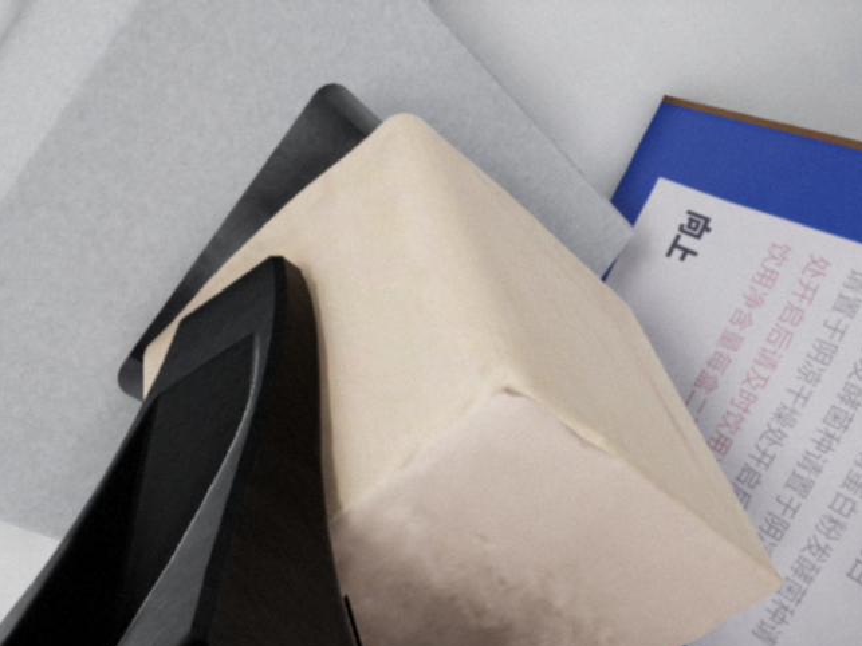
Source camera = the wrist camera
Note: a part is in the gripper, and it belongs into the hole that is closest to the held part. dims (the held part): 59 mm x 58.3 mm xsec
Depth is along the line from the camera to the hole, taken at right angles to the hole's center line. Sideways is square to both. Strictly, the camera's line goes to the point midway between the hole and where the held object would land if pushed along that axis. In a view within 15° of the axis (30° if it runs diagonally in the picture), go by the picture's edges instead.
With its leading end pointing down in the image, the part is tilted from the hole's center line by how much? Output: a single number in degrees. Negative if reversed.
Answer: -23

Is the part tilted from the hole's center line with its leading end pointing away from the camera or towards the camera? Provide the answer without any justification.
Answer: Away

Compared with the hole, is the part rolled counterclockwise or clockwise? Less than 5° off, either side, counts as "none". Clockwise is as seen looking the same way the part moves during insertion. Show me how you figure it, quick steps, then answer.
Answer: Across its leading end, its midline runs from (270,428) to (527,210)
Matched to the hole, that would run from (268,427) to (530,212)
So it's rolled about 1° counterclockwise
Final answer: none

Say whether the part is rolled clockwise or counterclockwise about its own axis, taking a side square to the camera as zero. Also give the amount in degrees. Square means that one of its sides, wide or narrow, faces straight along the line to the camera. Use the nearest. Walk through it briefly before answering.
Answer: Across its leading end, its midline runs from (270,428) to (527,210)
Square to the camera, that would run from (221,375) to (562,276)
So it's rolled about 30° counterclockwise
Final answer: Counterclockwise, 30°
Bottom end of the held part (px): (391,325)
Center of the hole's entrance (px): (340,313)
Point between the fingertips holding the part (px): (410,412)
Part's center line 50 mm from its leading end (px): (462,567)
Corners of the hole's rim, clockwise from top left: (329,72), (528,256), (349,501), (107,385)
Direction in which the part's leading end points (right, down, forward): [-0.19, -0.67, 0.72]
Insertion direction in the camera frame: [-0.55, -0.45, 0.70]
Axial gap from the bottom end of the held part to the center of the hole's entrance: 13.8 mm
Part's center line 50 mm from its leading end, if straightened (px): (599,484)
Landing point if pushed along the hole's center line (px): (348,292)
